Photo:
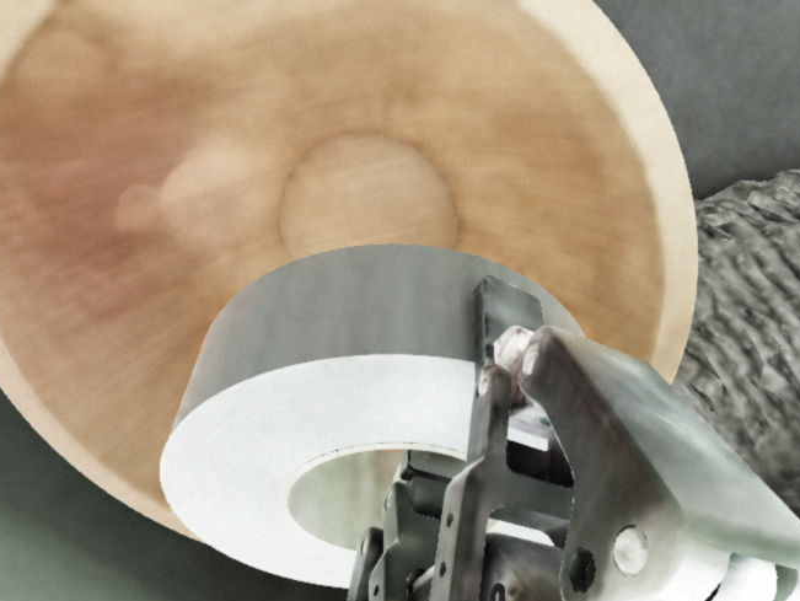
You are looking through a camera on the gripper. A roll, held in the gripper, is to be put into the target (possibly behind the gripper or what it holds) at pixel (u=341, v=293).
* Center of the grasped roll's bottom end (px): (400, 400)
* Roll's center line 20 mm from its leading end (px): (399, 441)
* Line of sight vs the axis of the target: 27 degrees
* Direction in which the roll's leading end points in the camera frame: [-0.03, -0.73, 0.68]
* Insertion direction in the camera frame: [0.02, -0.52, 0.86]
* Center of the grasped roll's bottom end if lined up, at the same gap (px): (312, 363)
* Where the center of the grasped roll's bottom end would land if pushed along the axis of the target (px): (411, 325)
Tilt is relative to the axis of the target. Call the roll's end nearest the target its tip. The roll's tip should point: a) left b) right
b
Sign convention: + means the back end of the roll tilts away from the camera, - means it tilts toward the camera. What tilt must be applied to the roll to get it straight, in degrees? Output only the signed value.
-14
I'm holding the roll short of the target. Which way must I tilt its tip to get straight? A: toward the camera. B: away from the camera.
B
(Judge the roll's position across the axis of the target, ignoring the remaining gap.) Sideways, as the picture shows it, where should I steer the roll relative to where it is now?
Further left
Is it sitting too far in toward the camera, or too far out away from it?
Too far out away from it
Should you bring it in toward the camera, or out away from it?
In toward the camera
